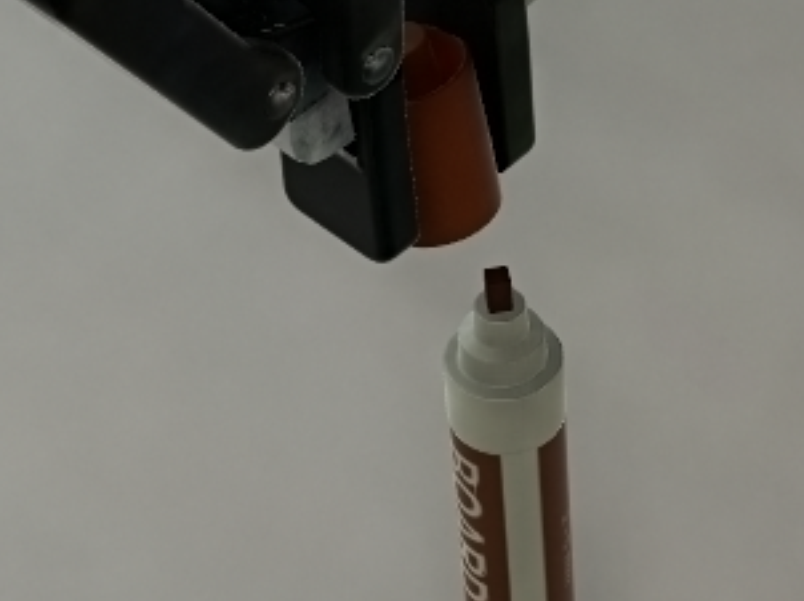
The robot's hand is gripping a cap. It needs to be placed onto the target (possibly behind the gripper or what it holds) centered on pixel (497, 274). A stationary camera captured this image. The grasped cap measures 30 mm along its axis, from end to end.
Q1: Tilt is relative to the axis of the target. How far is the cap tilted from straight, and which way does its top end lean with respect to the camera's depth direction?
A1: 8 degrees, top end away from the camera
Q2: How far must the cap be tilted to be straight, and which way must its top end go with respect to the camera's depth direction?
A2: 8 degrees, top end toward the camera
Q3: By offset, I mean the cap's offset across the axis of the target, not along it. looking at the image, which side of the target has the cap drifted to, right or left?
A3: left
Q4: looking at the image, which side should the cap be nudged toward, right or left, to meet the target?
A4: right
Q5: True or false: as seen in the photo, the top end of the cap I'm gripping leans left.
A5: True
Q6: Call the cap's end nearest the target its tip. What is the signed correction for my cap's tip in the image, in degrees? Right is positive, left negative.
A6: -9°
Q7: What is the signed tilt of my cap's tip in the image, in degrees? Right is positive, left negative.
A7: 9°
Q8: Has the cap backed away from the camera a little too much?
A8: Yes
